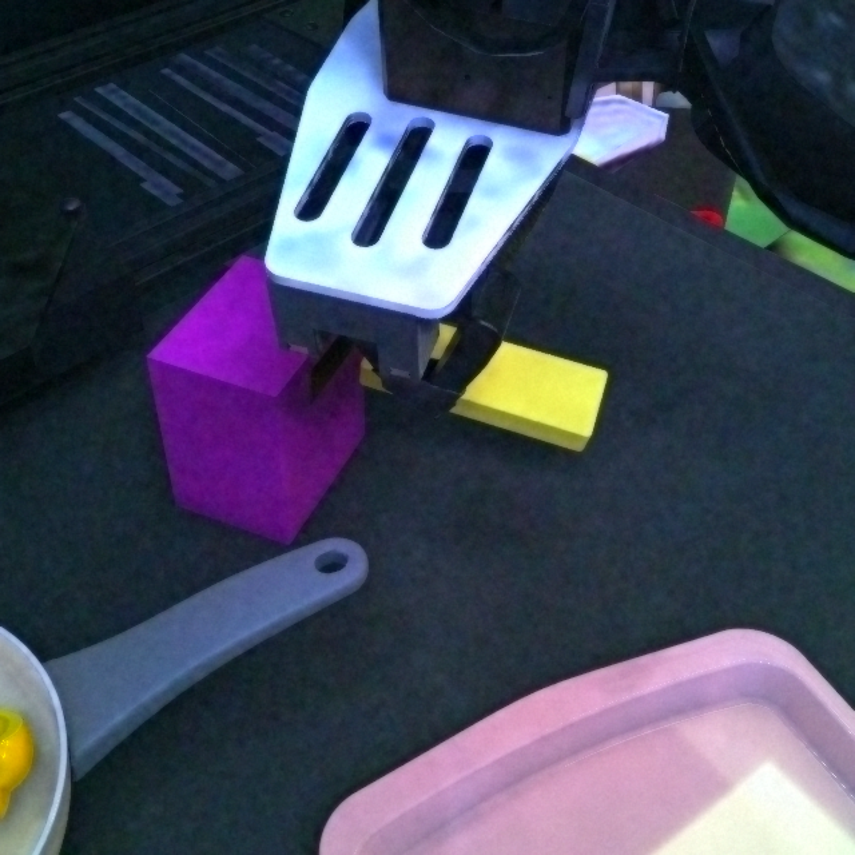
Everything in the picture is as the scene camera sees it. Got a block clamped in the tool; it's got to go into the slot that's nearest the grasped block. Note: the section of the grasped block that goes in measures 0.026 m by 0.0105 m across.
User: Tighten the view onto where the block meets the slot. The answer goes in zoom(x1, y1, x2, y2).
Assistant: zoom(280, 130, 700, 550)
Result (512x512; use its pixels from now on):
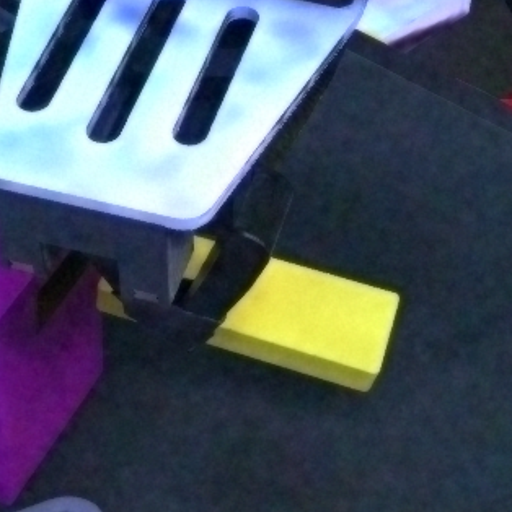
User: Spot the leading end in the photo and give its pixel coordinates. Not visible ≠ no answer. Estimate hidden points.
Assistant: [111, 262]
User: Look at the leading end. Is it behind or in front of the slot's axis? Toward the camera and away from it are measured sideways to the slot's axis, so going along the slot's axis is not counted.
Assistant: behind
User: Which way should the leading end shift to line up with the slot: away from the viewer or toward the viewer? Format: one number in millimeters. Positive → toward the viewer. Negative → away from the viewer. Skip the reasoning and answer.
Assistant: 19.7
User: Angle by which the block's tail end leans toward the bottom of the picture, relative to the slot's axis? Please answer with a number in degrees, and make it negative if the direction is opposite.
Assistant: 0
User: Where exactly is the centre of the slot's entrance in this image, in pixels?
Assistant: [63, 280]
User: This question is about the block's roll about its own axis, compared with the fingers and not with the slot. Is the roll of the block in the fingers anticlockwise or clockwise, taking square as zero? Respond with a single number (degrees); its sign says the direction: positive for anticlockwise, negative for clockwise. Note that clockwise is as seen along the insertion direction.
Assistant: 3
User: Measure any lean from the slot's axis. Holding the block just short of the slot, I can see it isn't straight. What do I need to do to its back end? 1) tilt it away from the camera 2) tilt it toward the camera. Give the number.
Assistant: 2
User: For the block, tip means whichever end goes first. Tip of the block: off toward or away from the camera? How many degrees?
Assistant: Toward, 8°
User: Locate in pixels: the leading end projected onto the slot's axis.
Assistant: [77, 284]
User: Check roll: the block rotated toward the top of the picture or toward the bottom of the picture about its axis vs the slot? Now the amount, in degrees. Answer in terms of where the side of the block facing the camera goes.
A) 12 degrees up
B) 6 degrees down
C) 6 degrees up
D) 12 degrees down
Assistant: D
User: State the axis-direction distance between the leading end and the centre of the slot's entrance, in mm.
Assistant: 4.1 mm
